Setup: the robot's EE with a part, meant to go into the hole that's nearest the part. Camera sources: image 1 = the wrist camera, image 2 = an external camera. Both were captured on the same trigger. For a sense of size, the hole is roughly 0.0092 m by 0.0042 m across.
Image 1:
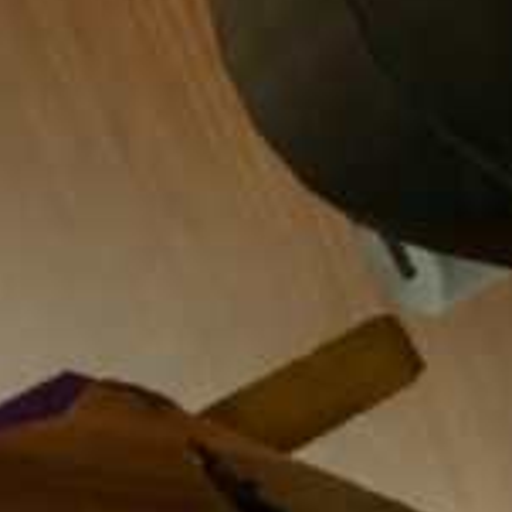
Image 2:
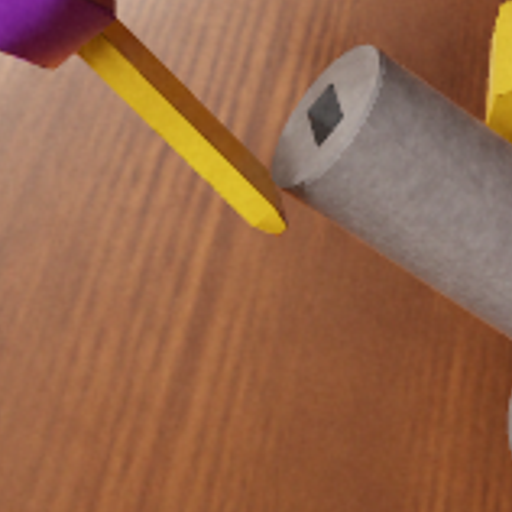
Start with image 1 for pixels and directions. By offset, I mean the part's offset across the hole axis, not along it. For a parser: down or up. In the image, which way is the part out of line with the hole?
down
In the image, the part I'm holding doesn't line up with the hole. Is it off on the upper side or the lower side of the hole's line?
lower
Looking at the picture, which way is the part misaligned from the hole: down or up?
Down
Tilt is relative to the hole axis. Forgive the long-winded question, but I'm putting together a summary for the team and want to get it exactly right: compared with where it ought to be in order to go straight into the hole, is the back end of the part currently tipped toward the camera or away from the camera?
Toward
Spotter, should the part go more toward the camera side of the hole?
Yes
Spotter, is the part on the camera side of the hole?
No
